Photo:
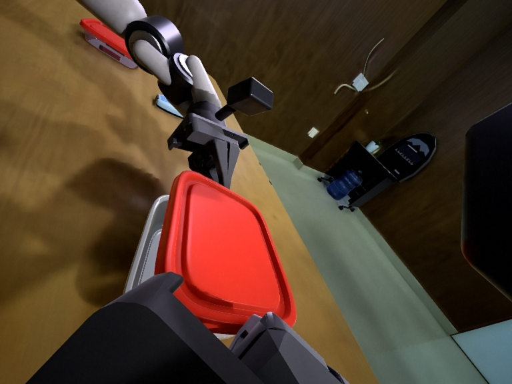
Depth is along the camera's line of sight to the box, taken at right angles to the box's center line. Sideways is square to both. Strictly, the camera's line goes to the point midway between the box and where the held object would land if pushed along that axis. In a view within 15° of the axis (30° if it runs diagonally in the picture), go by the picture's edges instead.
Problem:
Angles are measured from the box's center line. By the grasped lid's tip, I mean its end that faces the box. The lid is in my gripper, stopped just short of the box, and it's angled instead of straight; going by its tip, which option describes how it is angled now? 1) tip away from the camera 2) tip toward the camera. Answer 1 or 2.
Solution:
2

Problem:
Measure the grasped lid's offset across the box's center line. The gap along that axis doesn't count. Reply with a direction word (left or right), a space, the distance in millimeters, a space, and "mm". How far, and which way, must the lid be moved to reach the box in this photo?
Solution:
left 10 mm

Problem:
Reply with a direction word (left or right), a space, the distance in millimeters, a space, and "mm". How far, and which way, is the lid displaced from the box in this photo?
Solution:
right 10 mm

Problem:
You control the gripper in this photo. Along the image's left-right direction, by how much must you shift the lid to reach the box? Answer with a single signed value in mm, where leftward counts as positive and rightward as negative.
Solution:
+10 mm

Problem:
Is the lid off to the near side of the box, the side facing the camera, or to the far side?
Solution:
near

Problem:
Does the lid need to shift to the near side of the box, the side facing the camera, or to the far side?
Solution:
far

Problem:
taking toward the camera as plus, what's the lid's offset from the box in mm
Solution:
+5 mm
